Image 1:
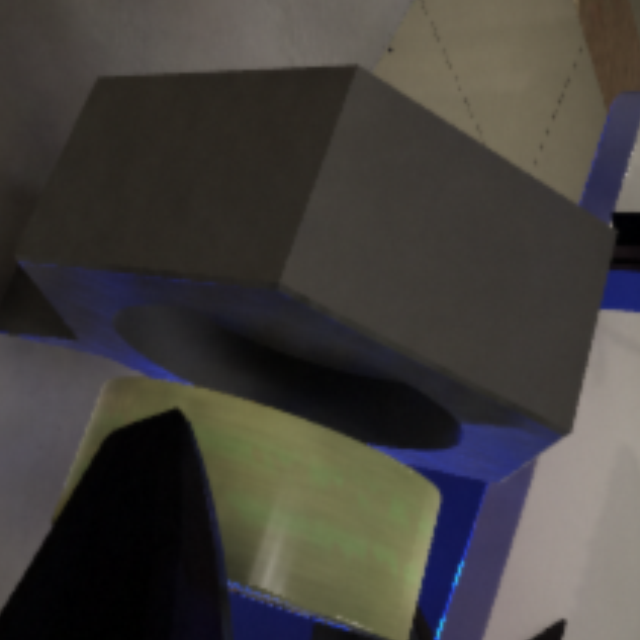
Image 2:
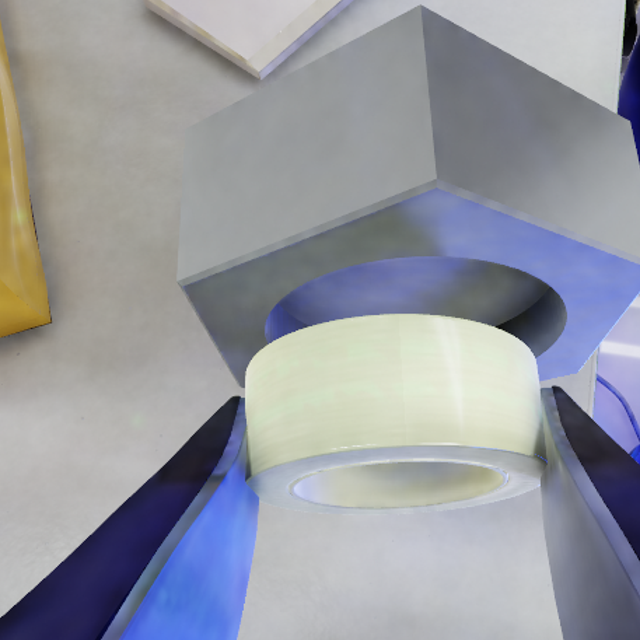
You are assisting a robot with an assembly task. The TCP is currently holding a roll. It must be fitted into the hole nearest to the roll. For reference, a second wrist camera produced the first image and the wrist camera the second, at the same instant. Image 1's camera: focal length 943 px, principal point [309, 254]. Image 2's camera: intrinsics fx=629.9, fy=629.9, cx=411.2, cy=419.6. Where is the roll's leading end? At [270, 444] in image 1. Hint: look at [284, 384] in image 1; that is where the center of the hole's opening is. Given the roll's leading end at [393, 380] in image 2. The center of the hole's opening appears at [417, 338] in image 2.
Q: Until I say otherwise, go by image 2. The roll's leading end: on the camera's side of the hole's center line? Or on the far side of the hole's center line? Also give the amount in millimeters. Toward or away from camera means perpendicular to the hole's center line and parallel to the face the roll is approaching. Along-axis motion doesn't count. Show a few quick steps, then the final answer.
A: Image 2: leading end at [393, 380], hole at [417, 338]
Image 1: leading end at [270, 444], hole at [284, 384]
Let g be the gap along the axis, d the offset away from image 2's camera, and s the offset to the right in image 2
s ≈ -4.4 mm
In image 2 it looks 6.4 mm out along the axis: 0.9 g + 0.43 d + 0.01 s = 6.4
In image 1 it looks 0.8 mm across the axis (right is positive): -0.78 d + 0.63 s = 0.8
Solving: g = 9.3 mm, d = -4.6 mm
So: 4.6 mm to the camera's side
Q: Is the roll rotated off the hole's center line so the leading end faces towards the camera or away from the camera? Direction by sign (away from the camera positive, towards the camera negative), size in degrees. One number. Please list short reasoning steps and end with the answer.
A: If it were straight, the roll would be seen about 68° from end-on
It's seen about 68° from end-on
Its tail end leans 68 - 68 = 0°
So: 0
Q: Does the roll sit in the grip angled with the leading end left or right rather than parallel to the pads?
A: Left
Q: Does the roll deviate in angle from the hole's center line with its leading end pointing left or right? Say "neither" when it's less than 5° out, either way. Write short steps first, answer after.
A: Leading end at [393, 380]
10 mm back along its center line: [396, 439]
If it were straight, that would be at [397, 439]
The difference has a component of 0.1 px left
At about 6.44 px/mm, that's 0.1 / 6.44 = 0.0 mm
Its tail end leans asin(0.0 / 10) = 0° that way
So: neither
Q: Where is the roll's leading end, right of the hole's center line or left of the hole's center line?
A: Left
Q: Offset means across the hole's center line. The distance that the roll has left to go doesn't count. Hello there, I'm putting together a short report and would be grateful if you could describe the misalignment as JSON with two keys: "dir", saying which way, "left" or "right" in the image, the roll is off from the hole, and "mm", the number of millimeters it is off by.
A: {"dir": "left", "mm": 4.4}
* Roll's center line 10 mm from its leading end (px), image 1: [244, 522]
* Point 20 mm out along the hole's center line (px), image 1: [234, 529]
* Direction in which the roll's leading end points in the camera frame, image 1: [0.30, -0.88, 0.36]
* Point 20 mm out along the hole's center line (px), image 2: [425, 450]
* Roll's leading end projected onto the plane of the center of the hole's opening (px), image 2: [390, 327]
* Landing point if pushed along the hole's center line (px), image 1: [293, 376]
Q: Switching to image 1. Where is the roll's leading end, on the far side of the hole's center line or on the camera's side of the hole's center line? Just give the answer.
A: Camera's side
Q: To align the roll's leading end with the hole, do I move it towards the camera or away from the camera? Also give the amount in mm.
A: 6.4 mm away
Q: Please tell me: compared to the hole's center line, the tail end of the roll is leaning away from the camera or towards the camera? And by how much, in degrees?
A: 0°
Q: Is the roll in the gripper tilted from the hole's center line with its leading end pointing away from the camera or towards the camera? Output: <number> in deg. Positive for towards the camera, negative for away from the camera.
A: 0
